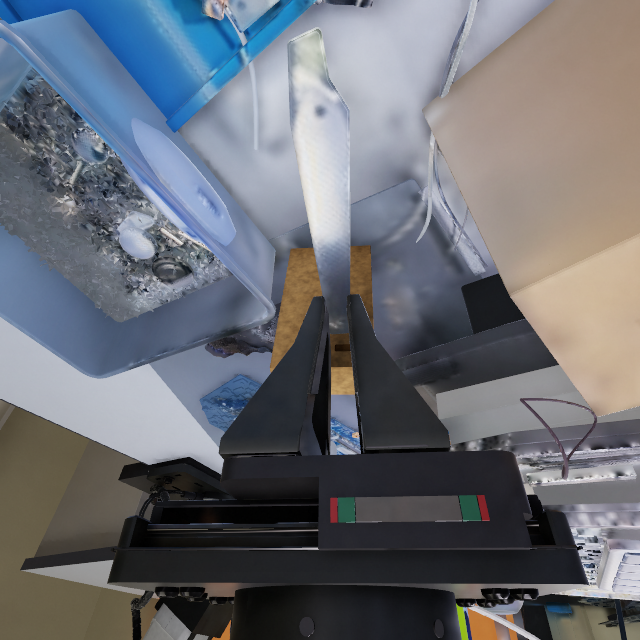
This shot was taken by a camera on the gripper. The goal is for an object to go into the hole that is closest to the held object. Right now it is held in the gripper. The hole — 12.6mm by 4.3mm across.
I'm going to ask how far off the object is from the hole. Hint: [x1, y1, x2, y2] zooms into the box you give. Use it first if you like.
[280, 260, 410, 390]
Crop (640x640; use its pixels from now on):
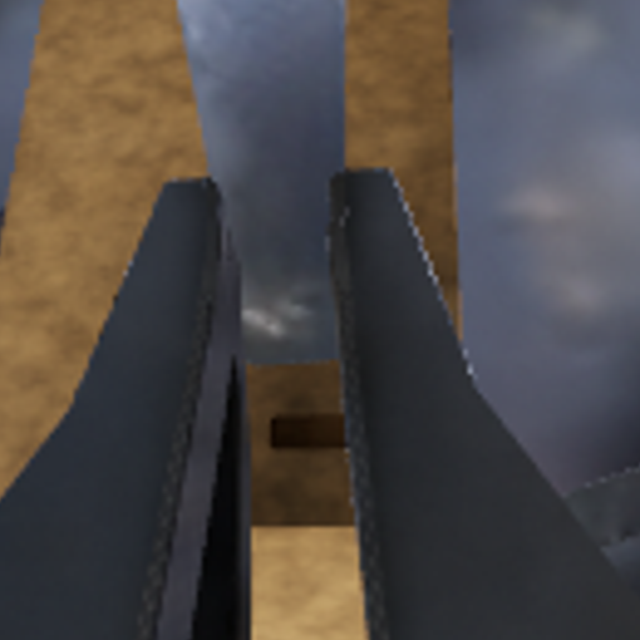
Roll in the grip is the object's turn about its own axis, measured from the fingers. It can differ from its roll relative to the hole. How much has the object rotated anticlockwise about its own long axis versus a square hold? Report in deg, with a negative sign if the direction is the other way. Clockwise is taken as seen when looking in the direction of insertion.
1
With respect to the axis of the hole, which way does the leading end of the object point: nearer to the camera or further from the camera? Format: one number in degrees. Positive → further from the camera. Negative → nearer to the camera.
5
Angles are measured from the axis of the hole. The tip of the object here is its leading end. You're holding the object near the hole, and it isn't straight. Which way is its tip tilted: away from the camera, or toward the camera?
away
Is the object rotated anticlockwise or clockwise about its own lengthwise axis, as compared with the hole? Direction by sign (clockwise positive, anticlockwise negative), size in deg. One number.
-4
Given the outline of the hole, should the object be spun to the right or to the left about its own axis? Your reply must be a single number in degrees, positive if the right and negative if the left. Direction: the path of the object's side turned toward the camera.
-4
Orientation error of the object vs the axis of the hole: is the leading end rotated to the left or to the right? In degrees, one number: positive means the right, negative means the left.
0
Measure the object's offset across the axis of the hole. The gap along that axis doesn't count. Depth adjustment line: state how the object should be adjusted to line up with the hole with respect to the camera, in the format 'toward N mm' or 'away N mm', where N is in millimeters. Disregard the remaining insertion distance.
away 2 mm
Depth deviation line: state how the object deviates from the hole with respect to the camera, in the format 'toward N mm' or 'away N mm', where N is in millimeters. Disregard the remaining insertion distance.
toward 2 mm
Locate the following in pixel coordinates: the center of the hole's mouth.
[333, 432]
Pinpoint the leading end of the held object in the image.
[295, 357]
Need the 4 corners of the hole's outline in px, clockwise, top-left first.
[269, 415], [397, 414], [397, 449], [268, 450]
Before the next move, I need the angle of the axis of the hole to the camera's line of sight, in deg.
38 deg
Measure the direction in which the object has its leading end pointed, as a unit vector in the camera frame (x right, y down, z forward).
[0.09, 0.60, 0.79]
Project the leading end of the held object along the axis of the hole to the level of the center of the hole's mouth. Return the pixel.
[304, 448]
